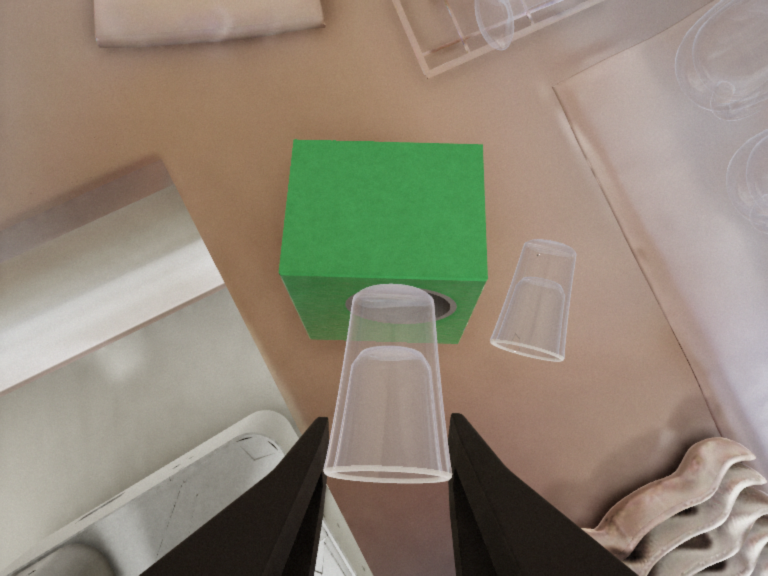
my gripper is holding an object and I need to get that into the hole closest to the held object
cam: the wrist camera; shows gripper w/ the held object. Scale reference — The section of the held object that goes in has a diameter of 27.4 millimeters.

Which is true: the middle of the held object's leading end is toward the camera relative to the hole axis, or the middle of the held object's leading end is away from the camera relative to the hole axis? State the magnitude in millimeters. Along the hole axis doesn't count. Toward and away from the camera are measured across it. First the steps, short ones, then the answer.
Leading end at x=393, y=299, hole at x=400, y=307
Gap along the axis ≈ 1.6 mm
Pushed straight in, it lands at x=393, y=294
Its miss has a component of 12.7 px toward the camera
Scale that way ≈ 1.1 px/mm
Offset = 12.7 / 1.1 = 11.5 mm
Final answer: Toward, 11.5 mm
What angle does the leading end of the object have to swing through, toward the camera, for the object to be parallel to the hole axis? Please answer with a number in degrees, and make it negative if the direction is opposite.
3
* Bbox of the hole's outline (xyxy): [352, 289, 450, 322]
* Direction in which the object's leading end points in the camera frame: [0.04, -0.91, 0.41]
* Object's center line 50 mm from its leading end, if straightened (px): x=388, y=474
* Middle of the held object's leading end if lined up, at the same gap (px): x=400, y=311
